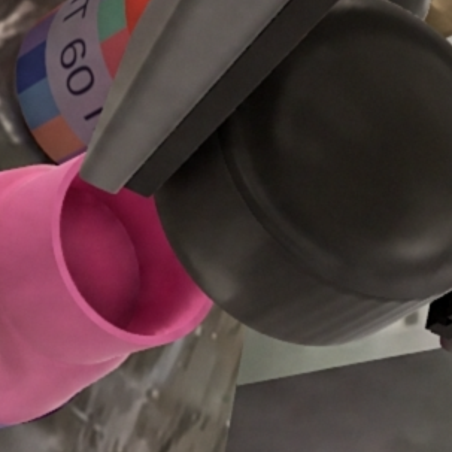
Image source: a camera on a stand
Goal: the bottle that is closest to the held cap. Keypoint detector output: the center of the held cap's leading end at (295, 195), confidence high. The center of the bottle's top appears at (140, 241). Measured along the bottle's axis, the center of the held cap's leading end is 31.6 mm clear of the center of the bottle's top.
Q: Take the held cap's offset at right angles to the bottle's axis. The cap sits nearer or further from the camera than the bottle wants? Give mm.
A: Nearer, 1.7 mm.
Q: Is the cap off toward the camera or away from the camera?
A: toward the camera
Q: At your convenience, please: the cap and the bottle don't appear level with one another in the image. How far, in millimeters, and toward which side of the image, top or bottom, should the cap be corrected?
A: Toward the top, 1.5 mm
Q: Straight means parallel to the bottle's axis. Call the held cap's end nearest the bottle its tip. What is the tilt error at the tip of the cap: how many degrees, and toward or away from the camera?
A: 10° away from the camera
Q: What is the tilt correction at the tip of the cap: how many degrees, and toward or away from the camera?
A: 10° toward the camera
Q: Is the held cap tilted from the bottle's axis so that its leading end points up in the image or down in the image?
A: down
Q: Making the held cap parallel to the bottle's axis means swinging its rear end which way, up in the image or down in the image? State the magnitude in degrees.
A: 11° down
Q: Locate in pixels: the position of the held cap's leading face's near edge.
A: (169, 250)
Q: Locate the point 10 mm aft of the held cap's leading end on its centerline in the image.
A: (338, 160)
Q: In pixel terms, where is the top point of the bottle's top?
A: (103, 142)
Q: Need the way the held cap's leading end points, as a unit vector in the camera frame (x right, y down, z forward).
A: [-0.36, 0.37, 0.86]
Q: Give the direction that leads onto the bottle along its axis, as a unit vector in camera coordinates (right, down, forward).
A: [-0.58, 0.25, 0.78]
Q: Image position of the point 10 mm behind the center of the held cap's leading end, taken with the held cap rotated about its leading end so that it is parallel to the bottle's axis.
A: (357, 171)
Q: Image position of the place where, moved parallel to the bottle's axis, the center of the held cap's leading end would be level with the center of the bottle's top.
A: (135, 255)
